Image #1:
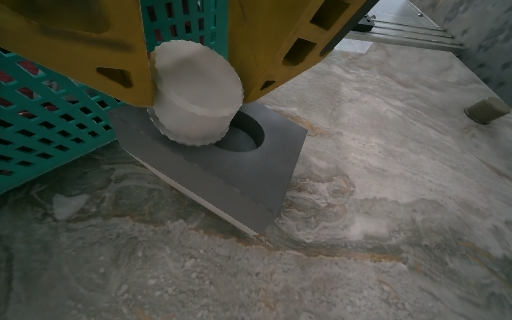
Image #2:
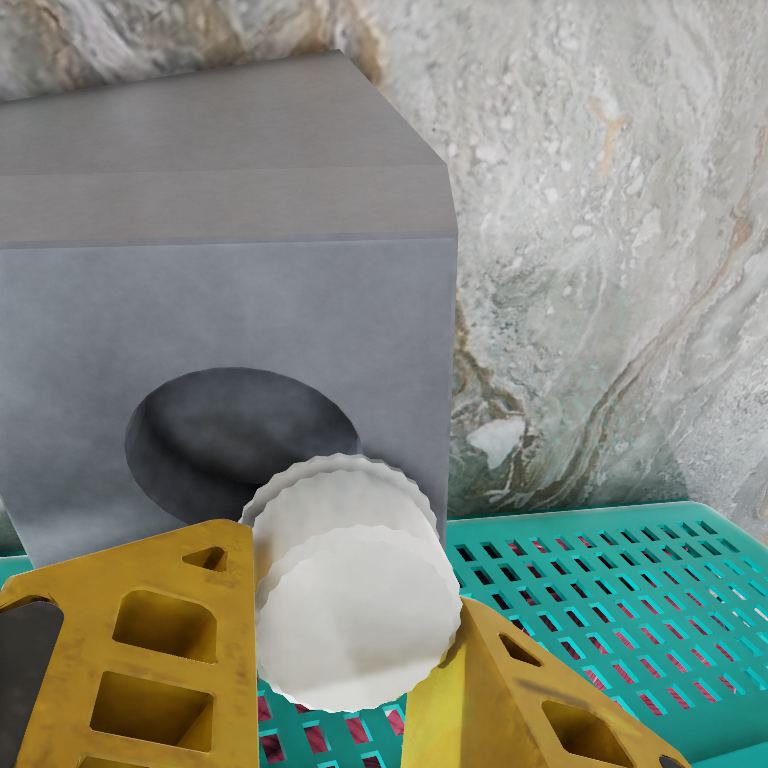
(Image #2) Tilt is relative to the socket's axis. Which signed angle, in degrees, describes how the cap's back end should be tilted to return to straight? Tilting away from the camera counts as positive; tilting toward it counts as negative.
+21°
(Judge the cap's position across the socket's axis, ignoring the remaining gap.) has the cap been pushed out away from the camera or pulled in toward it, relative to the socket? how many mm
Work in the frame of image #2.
pushed out away from the camera, 10.9 mm
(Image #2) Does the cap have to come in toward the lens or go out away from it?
in
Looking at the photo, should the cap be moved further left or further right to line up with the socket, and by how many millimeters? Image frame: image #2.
Further left, 15.5 mm
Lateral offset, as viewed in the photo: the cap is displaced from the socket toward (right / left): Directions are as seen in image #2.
Right
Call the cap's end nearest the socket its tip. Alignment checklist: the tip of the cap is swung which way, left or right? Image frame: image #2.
left
